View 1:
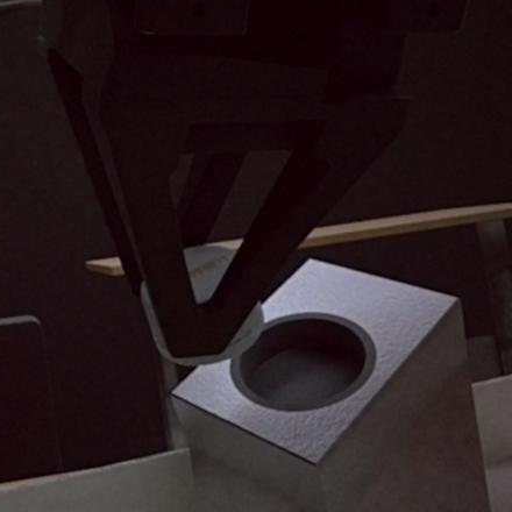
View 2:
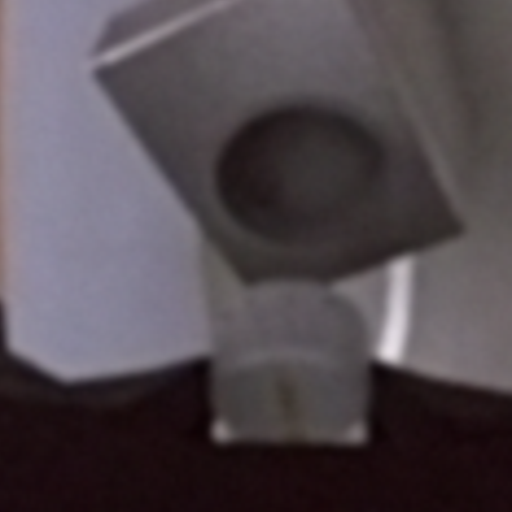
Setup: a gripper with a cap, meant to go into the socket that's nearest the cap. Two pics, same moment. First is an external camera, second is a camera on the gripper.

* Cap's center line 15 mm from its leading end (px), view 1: (195, 286)
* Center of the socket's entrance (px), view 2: (302, 180)
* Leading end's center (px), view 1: (209, 328)
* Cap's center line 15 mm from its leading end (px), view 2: (290, 389)
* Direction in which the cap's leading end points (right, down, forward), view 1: [0.34, 0.82, 0.46]
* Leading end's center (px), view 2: (292, 333)
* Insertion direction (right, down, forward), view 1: [0.33, 0.81, 0.48]
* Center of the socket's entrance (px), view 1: (300, 358)
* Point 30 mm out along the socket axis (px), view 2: (304, 278)
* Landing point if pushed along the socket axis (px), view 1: (227, 385)
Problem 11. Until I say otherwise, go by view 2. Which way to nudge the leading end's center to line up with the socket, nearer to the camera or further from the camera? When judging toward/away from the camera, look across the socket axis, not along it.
Nearer
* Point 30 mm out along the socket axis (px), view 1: (280, 279)
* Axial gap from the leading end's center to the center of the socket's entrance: 22 mm
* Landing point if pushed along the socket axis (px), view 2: (291, 261)
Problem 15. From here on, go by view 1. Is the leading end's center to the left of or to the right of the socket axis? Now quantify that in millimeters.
Left, 23 mm
